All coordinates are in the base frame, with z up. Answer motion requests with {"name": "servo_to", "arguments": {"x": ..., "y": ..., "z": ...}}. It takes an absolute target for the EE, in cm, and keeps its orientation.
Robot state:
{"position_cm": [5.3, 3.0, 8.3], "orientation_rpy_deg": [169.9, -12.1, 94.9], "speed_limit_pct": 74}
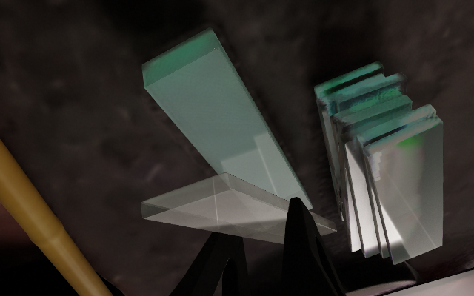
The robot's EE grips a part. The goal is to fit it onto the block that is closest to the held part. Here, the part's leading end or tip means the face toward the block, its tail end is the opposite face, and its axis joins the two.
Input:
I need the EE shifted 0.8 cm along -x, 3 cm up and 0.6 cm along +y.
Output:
{"name": "servo_to", "arguments": {"x": 4.5, "y": 3.6, "z": 11.3}}

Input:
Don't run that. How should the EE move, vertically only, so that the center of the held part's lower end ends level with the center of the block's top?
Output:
{"name": "servo_to", "arguments": {"x": 5.3, "y": 3.0, "z": 5.1}}
